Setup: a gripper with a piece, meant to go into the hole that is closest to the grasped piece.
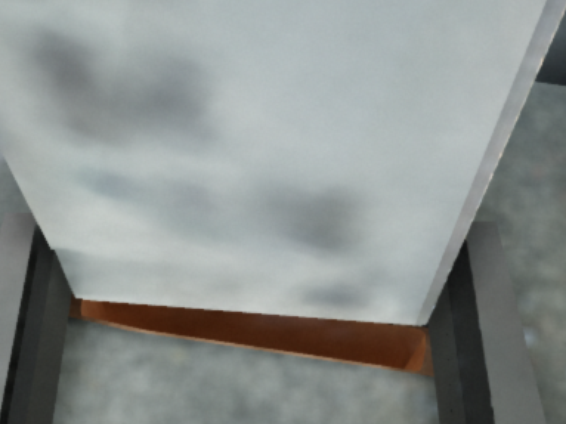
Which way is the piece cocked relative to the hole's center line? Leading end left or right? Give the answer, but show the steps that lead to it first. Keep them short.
Leading end at [251, 304]
50 mm back along its center line: [235, 62]
If it were straight, that would be at [268, 71]
The difference has a component of 33.9 px left
At about 11.78 px/mm, that's 33.9 / 11.78 = 2.9 mm
Its tail end leans asin(2.9 / 50) = 3° that way, so its leading end points right
Final answer: right
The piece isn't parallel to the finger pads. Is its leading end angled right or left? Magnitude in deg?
right, 2°
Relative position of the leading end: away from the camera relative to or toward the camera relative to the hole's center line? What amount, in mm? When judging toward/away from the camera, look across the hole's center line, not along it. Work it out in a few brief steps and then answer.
Leading end at [251, 304], hole at [252, 324]
Gap along the axis ≈ 11.5 mm
Pushed straight in, it lands at [248, 334]
Its miss has a component of 10.2 px toward the camera
Scale that way ≈ 6.13 px/mm
Offset = 10.2 / 6.13 = 1.7 mm
Final answer: toward, 1.7 mm
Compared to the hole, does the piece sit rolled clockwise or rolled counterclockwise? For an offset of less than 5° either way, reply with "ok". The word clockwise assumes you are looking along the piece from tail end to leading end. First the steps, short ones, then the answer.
Across its leading end, its midline runs from [78, 290] to [429, 319]
Matched to the hole, that would run from [80, 283] to [428, 327]
So it's rolled about 3° counterclockwise
Final answer: ok
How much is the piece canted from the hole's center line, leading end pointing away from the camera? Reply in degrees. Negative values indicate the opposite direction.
-1
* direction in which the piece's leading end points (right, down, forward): [0.02, 0.47, 0.88]
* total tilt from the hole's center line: 3°
